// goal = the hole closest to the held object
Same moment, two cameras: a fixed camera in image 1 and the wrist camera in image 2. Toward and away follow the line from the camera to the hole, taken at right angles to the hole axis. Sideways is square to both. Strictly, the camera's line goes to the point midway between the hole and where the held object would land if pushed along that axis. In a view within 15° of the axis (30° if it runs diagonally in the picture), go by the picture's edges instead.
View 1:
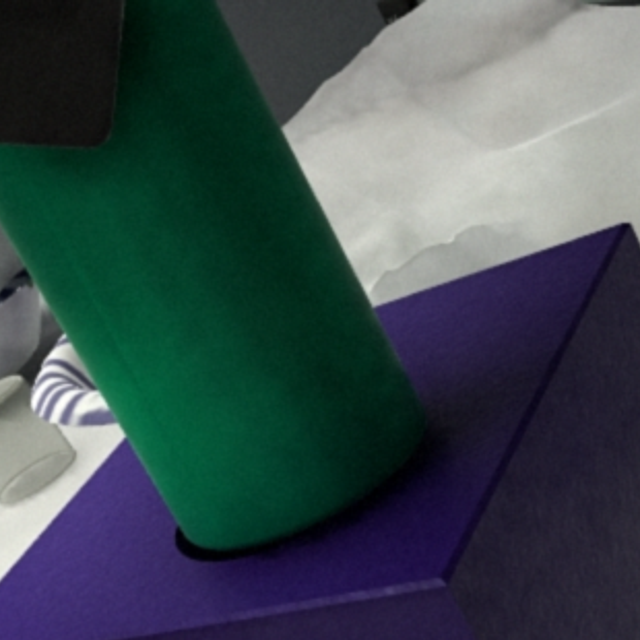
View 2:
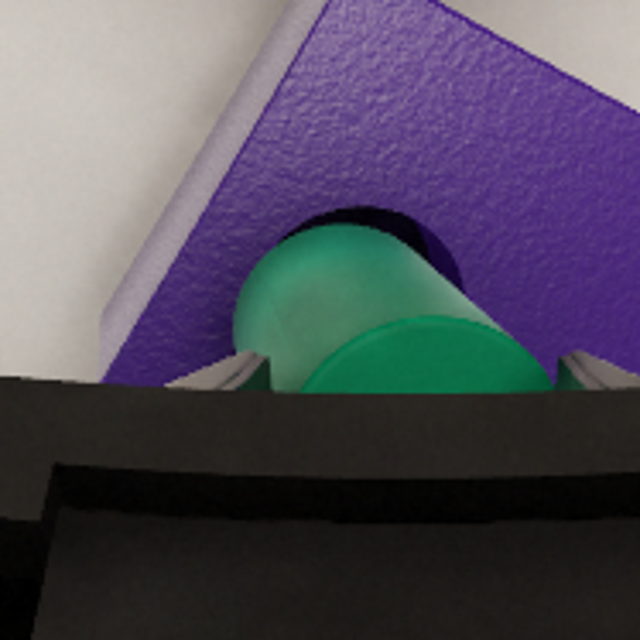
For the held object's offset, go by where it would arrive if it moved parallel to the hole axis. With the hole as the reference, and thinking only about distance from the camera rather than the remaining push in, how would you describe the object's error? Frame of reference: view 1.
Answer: Closer to the camera than the target
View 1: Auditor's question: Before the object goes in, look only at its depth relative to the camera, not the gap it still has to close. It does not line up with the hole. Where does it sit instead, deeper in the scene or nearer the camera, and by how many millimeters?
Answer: Nearer the camera, 3 mm
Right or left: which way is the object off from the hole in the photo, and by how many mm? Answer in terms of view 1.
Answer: Right, 1 mm
